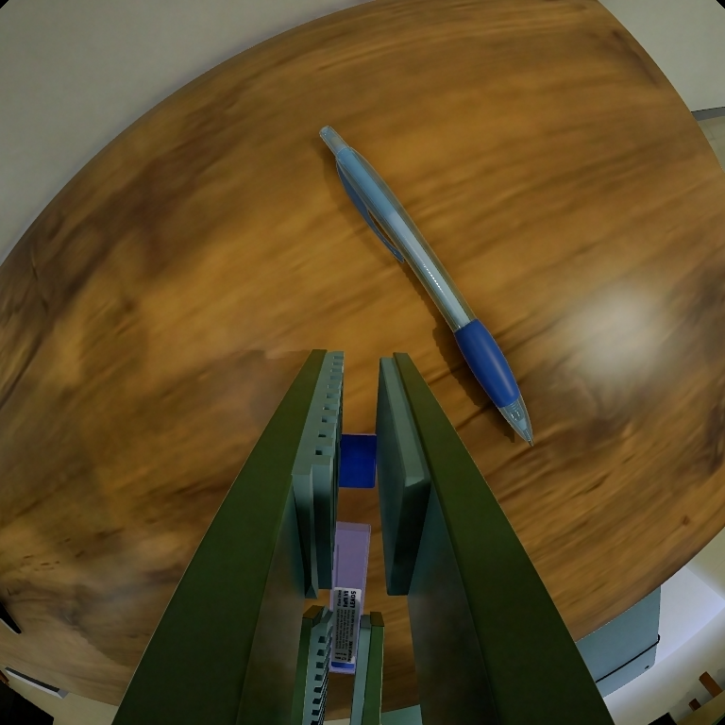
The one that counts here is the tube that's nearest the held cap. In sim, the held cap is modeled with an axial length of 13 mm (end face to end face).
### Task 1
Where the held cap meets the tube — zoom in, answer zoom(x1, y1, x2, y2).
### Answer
zoom(230, 410, 440, 620)
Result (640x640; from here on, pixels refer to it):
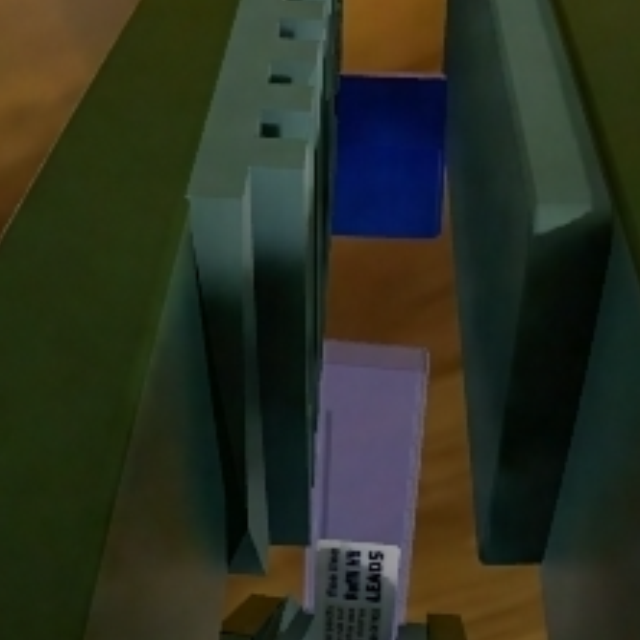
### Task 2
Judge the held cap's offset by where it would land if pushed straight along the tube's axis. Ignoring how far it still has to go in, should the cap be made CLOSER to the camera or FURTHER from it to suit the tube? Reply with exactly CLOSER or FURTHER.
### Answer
FURTHER
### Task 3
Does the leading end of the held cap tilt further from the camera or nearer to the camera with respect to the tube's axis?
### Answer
nearer
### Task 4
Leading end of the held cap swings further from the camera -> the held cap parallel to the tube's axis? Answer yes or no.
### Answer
yes
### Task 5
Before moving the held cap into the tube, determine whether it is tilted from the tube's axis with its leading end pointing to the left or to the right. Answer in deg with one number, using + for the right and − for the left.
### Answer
+1
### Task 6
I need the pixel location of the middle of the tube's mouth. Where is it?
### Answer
(371, 355)
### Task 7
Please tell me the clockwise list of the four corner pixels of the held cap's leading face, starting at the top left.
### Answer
(321, 225), (438, 229), (442, 240), (320, 236)
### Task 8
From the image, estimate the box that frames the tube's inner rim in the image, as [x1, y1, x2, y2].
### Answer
[317, 340, 423, 370]
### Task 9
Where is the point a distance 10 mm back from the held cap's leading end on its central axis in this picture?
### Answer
(386, 108)
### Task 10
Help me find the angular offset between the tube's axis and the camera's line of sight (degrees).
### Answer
59
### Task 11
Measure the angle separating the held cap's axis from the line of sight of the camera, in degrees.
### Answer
76
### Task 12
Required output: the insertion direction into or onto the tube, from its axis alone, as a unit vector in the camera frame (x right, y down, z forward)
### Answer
[-0.06, 0.99, 0.08]
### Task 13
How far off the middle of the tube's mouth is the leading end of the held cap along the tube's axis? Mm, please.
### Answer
17.4 mm
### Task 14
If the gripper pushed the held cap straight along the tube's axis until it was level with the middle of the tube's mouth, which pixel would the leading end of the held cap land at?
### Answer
(369, 413)
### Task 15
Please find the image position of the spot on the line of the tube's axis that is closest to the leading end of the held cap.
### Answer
(382, 186)
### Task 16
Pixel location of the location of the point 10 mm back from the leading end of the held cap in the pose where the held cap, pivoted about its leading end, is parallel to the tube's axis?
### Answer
(388, 114)
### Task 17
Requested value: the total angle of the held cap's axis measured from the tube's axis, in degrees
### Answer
11
